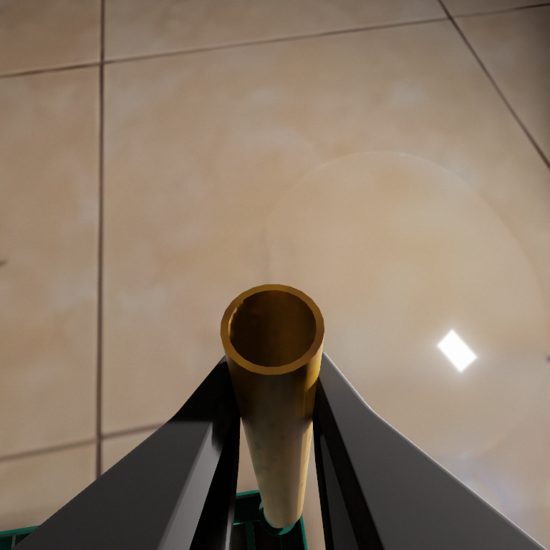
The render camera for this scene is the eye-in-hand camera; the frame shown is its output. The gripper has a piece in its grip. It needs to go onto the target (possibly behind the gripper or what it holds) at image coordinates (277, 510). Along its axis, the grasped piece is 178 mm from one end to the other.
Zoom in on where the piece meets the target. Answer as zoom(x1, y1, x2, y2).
zoom(230, 450, 330, 550)
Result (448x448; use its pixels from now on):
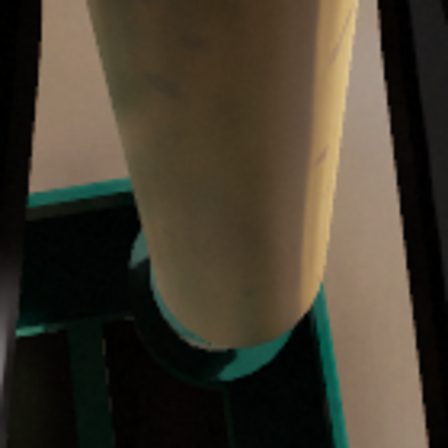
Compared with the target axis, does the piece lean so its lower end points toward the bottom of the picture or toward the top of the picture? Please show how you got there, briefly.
Lower end at (238, 249)
50 mm back along its center line: (231, 147)
If it were straight, that would be at (237, 217)
The difference has a component of 70.2 px toward the top of the picture
At about 12.03 px/mm, that's 70.2 / 12.03 = 5.8 mm
Its back end leans asin(5.8 / 50) = 7° that way, so its lower end points toward the bottom of the picture
Answer: Down
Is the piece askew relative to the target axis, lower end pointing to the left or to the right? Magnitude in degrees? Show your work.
Lower end at (238, 249)
50 mm back along its center line: (231, 147)
If it were straight, that would be at (237, 217)
The difference has a component of 4.8 px to the left
At about 10.91 px/mm, that's 4.8 / 10.91 = 0.4 mm
Its back end leans asin(0.4 / 50) = 0° that way
Answer: 0°
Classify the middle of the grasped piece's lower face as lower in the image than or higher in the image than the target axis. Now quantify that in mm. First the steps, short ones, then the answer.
Lower end at (238, 249), target at (214, 270)
Gap along the axis ≈ 23.0 mm
Pushed straight on, it lands at (238, 260)
Its miss has a component of 10.2 px toward the top of the picture
Scale that way ≈ 9.22 px/mm
Offset = 10.2 / 9.22 = 1.1 mm
Answer: Higher, 1.1 mm
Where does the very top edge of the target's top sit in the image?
(213, 199)
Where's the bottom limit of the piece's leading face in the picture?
(238, 348)
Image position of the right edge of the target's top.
(278, 270)
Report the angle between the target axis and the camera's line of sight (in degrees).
3°
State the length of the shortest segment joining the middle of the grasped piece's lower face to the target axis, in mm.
3.2 mm
